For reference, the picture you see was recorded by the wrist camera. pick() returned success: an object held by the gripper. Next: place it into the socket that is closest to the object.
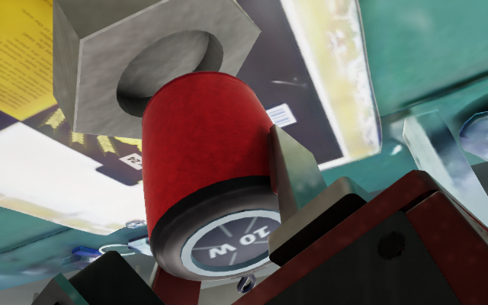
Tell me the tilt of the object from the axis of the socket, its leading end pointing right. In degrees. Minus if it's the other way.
11

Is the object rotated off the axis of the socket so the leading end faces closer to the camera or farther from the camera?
Farther

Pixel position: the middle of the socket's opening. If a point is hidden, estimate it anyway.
(173, 78)

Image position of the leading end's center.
(203, 122)

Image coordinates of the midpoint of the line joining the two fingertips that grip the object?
(232, 198)

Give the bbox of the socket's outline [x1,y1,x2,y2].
[116, 30, 223, 117]

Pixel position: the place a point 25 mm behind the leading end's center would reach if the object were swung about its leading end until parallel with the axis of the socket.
(224, 153)

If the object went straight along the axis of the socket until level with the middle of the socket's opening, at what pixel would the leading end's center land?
(173, 78)
